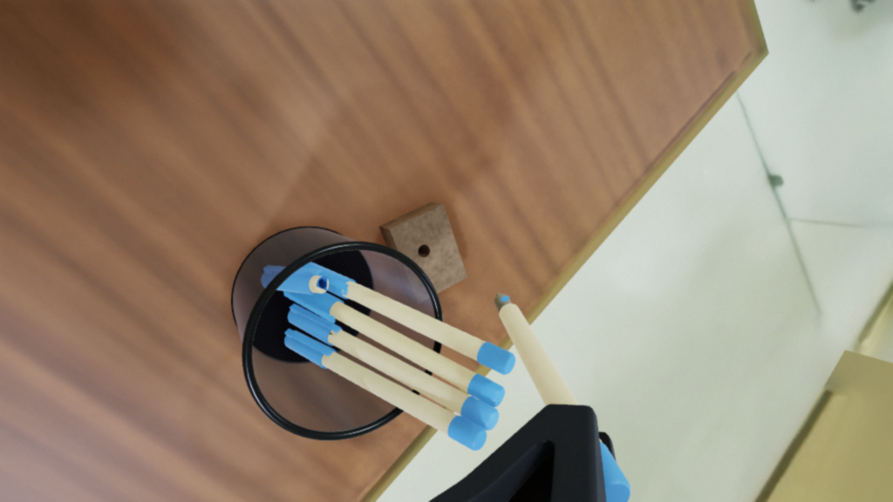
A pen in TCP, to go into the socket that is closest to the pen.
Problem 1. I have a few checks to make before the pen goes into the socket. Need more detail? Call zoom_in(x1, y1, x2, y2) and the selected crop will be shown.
zoom_in(350, 150, 580, 380)
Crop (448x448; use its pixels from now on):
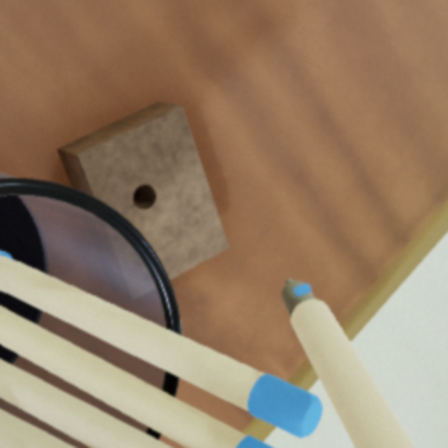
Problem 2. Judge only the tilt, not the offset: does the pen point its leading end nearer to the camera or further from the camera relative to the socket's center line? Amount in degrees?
further, 16°
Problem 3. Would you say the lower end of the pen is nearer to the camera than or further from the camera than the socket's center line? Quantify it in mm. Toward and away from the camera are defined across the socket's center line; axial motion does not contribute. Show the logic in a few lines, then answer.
Leading end at [288, 280], socket at [144, 197]
Gap along the axis ≈ 91.2 mm
Pushed straight in, it lands at [126, 215]
Its miss has a component of 10.2 px nearer to the camera
Scale that way ≈ 2.77 px/mm
Offset = 10.2 / 2.77 = 3.7 mm
So: nearer, 3.7 mm
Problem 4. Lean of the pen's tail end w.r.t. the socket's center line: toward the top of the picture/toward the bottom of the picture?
down
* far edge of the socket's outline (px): [155, 201]
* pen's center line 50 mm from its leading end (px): [349, 390]
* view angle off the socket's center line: 27°
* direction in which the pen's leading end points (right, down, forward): [-0.13, -0.32, 0.94]
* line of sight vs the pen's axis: 28°
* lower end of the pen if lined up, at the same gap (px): [310, 255]
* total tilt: 23°
